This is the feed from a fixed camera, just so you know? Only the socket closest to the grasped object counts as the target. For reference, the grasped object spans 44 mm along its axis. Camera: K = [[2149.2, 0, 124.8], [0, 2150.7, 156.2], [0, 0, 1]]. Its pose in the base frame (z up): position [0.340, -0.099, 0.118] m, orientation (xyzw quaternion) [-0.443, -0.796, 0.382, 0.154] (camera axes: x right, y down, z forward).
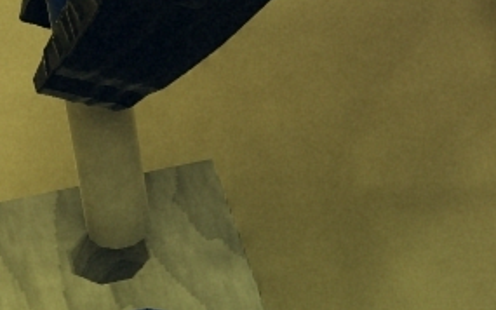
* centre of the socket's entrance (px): (108, 253)
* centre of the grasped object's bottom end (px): (119, 227)
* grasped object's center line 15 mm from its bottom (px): (106, 147)
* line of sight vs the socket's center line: 46 degrees
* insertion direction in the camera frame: [0.09, 0.74, 0.66]
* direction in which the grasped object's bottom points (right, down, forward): [0.11, 0.73, 0.67]
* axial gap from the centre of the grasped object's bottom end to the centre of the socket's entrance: 0.3 mm
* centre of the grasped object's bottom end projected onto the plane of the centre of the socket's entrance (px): (119, 229)
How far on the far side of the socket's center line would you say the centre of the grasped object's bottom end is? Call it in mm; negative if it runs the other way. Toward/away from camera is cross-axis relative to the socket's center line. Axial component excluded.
4.6
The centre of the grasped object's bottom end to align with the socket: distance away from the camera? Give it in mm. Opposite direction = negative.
-4.6
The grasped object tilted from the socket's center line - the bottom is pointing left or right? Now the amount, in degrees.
1 degree right
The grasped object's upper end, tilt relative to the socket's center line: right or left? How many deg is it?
1 degree left
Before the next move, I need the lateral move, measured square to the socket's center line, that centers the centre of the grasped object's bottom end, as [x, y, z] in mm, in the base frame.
[4.7, 1.5, 0.0]
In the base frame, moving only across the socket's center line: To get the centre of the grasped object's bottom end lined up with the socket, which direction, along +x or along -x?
+x
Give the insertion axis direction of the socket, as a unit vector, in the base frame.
[0.00, 0.00, -1.00]
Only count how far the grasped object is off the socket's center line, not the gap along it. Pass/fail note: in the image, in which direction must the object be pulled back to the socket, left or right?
Left
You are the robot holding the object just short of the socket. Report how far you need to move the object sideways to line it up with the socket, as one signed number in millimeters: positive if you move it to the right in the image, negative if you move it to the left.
-1.9 mm
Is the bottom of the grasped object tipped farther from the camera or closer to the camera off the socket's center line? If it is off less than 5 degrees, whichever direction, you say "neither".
neither
